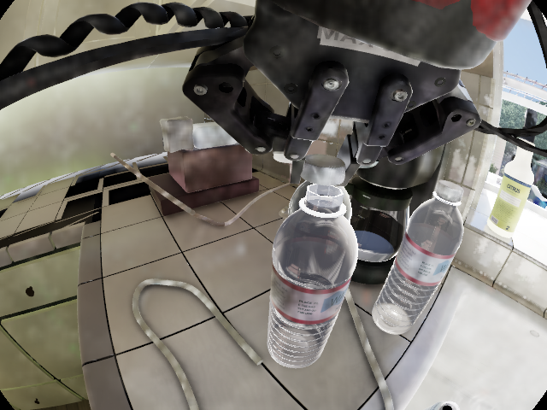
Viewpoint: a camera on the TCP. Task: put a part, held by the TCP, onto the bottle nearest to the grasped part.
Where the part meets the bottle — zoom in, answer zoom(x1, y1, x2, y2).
zoom(250, 150, 350, 250)
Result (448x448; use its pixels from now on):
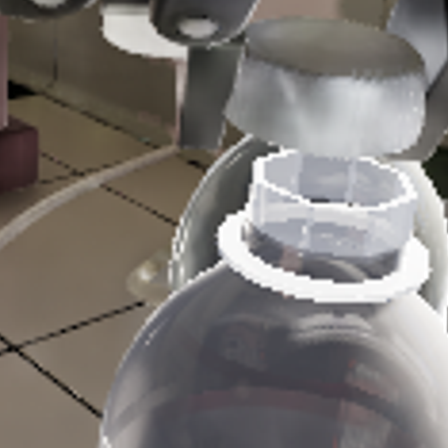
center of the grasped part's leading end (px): (321, 116)
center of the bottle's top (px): (334, 177)
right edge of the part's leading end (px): (420, 131)
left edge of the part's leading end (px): (222, 102)
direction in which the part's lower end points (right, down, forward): [-0.03, 0.86, 0.50]
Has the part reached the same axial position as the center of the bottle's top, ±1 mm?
no
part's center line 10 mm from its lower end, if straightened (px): (329, 51)
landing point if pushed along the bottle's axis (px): (316, 155)
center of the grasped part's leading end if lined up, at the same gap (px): (340, 136)
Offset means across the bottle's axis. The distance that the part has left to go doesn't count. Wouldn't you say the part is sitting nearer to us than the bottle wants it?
No
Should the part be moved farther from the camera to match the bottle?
No
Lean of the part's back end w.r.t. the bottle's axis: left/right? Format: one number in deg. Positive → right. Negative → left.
0
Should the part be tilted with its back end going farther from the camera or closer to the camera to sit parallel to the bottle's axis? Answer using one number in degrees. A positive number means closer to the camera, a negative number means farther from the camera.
-4
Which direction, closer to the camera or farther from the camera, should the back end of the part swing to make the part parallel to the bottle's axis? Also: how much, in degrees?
farther, 4°
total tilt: 4°
